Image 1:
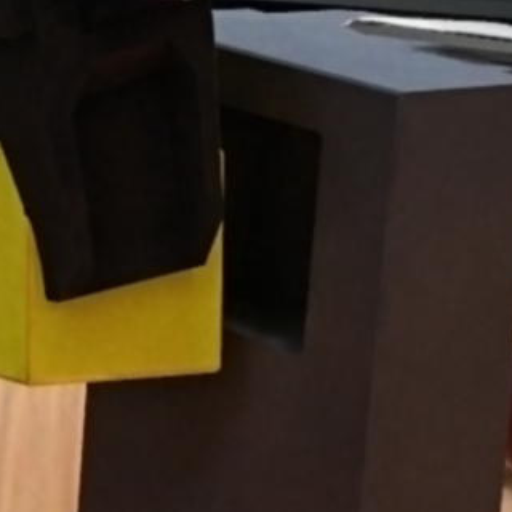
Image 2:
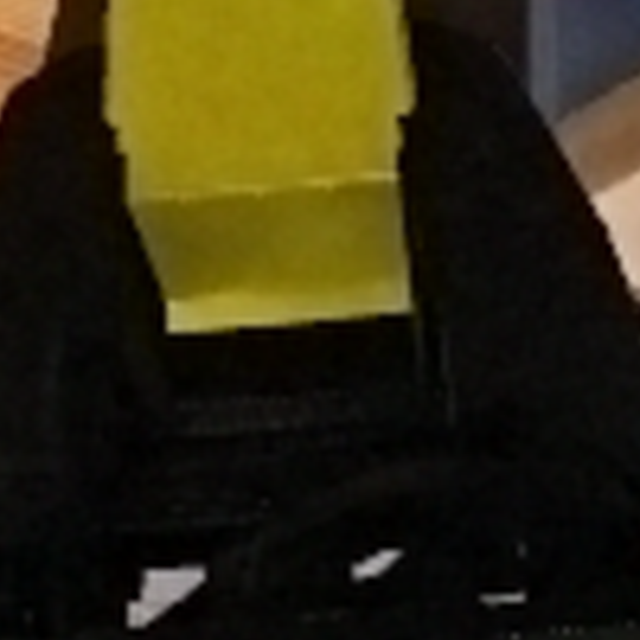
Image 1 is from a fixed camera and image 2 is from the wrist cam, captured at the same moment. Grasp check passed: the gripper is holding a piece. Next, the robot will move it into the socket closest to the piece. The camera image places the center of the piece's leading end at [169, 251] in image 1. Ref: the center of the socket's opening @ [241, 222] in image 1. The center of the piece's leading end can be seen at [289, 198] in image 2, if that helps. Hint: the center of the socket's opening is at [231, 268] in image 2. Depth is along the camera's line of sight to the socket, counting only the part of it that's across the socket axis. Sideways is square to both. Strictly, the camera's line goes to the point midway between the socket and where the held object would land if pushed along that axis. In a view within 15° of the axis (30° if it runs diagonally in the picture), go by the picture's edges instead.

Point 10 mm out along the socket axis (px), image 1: [184, 228]
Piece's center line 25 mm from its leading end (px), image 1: [6, 259]
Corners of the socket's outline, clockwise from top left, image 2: [127, 154], [371, 144], [349, 394], [84, 392]
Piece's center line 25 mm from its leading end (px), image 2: [261, 73]
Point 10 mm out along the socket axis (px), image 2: [204, 225]
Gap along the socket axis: 6 mm
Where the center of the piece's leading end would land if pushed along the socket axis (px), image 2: [303, 224]
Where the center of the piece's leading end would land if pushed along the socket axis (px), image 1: [203, 247]

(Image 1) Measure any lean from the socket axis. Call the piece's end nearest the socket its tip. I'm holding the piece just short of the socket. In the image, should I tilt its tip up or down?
Up

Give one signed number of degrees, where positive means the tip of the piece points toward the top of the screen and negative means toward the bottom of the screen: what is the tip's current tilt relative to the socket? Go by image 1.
-3

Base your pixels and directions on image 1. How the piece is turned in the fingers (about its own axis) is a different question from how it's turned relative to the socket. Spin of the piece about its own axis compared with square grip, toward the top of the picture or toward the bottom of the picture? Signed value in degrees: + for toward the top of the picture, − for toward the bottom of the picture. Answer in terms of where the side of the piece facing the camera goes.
-1

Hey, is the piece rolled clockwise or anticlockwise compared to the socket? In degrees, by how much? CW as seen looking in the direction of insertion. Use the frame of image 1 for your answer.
Anticlockwise, 8°

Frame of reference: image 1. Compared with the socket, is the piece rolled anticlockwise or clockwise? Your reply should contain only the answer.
Anticlockwise

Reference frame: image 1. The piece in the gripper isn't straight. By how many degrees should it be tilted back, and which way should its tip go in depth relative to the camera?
8°, tip away from the camera

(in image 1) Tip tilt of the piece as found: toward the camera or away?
As found, the tip is tilted 8° toward the camera.

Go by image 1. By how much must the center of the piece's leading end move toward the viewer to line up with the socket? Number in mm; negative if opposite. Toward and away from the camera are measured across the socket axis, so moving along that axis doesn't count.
9

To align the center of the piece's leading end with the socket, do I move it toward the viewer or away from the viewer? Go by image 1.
Toward

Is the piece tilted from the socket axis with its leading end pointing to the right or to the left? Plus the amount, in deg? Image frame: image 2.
Left, 7°

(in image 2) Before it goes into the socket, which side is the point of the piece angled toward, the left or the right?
It's angled toward the left.
